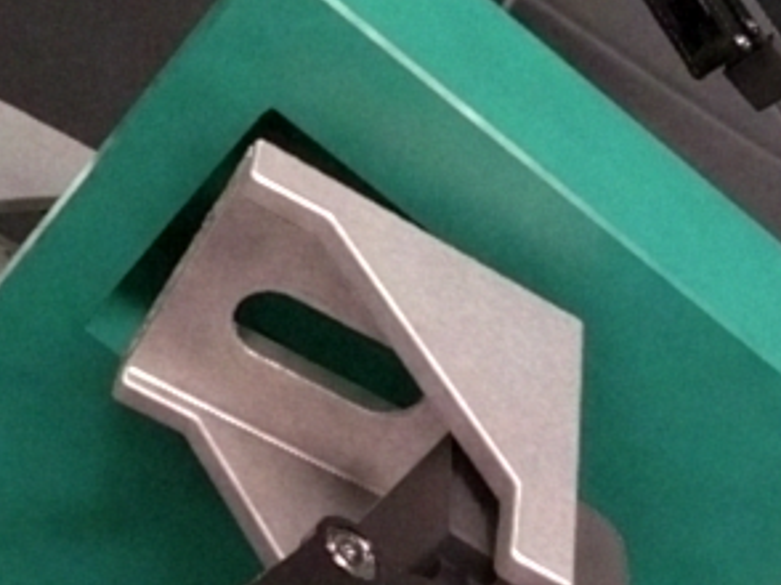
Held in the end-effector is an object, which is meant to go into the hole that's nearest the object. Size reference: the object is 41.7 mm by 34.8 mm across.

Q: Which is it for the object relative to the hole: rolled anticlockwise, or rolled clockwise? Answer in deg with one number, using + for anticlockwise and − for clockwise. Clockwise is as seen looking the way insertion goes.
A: 8

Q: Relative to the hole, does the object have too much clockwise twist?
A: No.

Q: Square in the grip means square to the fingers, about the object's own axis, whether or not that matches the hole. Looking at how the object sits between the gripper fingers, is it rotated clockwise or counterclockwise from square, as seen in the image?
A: Counterclockwise

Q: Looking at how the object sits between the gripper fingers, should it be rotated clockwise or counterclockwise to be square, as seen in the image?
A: Clockwise

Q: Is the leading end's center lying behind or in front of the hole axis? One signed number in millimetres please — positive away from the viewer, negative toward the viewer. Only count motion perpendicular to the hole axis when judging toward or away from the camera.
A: -4.0

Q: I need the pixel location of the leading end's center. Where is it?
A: (355, 329)

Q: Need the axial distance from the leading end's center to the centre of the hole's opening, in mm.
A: 3.2 mm

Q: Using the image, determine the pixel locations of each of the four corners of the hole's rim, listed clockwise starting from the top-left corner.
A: (268, 103), (576, 347), (373, 542), (81, 327)

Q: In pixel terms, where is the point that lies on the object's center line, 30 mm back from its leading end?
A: (310, 520)

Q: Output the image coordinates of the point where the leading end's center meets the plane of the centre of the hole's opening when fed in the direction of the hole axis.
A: (359, 315)

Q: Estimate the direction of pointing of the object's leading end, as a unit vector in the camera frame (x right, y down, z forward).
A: [0.12, -0.59, 0.80]

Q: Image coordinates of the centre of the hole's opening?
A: (324, 337)

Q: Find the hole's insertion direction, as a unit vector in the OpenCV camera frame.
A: [0.11, -0.45, 0.88]

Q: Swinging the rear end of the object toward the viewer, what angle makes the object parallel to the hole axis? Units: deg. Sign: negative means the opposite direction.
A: 9
